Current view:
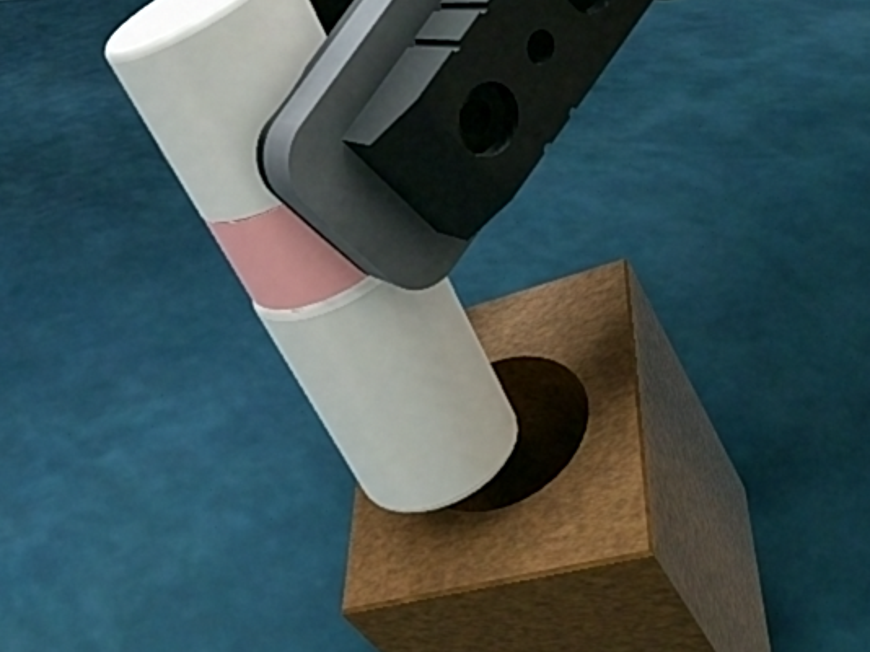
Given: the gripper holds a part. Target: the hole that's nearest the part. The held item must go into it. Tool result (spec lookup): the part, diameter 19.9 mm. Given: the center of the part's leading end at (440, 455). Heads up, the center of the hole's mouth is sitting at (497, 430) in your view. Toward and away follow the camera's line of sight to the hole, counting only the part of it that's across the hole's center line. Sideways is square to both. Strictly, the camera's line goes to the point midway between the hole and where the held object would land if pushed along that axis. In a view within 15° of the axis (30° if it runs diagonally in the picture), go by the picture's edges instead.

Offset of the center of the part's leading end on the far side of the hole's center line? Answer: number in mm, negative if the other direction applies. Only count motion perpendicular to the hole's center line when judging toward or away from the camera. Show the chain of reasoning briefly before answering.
Leading end at (440, 455), hole at (497, 430)
Gap along the axis ≈ 4.7 mm
Pushed straight in, it lands at (458, 477)
Its miss has a component of 15.1 px to the near side
Scale that way ≈ 5.9 px/mm
Offset = 15.1 / 5.9 = 2.6 mm
=> -2.6

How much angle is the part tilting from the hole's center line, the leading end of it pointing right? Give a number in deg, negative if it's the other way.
-7

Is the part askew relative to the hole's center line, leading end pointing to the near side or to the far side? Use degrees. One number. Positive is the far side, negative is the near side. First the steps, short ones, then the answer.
If it were straight, the part would be seen about 45° from end-on
It's seen about 54° from end-on
Its rear end leans 54 - 45 = 9° to the far side, so its leading end points to the near side
=> -9

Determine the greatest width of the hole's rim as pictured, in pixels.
191 px

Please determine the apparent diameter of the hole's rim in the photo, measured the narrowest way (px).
137 px

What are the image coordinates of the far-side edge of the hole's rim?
(457, 380)

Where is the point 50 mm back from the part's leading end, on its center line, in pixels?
(241, 90)

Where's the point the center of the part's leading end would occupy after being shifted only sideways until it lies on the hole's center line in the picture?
(480, 408)
